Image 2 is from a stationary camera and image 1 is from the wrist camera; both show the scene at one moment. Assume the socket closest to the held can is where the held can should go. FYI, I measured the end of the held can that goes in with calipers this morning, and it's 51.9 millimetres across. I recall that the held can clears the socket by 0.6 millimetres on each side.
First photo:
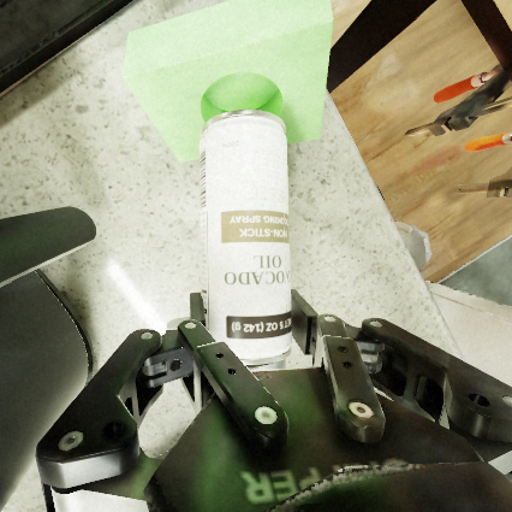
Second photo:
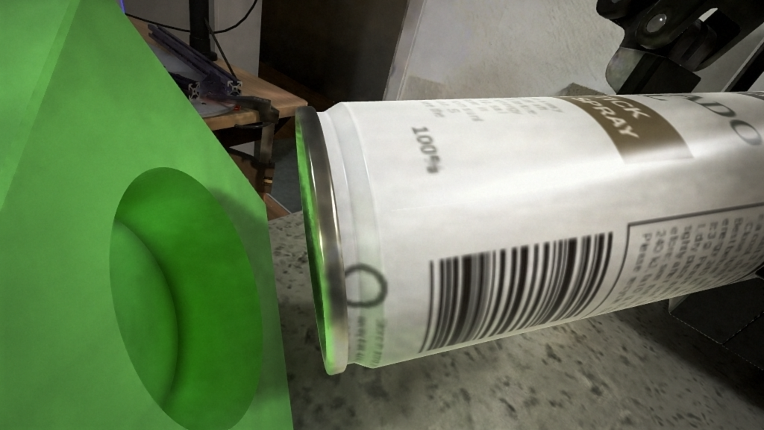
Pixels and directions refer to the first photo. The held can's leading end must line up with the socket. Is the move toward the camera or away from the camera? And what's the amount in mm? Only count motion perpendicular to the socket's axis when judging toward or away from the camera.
Away, 6.3 mm

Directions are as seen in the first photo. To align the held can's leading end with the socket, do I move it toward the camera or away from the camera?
Away

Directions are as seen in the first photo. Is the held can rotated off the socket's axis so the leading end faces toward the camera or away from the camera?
Toward
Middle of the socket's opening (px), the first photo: (241, 109)
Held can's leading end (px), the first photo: (242, 132)
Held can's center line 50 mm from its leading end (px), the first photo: (243, 214)
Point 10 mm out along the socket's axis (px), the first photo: (241, 122)
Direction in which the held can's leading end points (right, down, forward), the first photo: [-0.02, -1.00, 0.04]
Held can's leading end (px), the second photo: (309, 239)
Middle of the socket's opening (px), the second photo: (210, 289)
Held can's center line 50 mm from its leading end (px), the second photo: (521, 212)
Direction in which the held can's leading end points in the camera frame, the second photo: [-0.96, 0.11, -0.26]
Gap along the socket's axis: 23.4 mm
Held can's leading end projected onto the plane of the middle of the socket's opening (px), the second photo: (194, 273)
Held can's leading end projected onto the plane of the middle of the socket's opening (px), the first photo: (241, 101)

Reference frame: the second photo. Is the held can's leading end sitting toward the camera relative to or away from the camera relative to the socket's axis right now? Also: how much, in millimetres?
Toward, 4.7 mm

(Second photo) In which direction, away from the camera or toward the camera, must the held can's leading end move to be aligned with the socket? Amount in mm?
Away, 4.7 mm
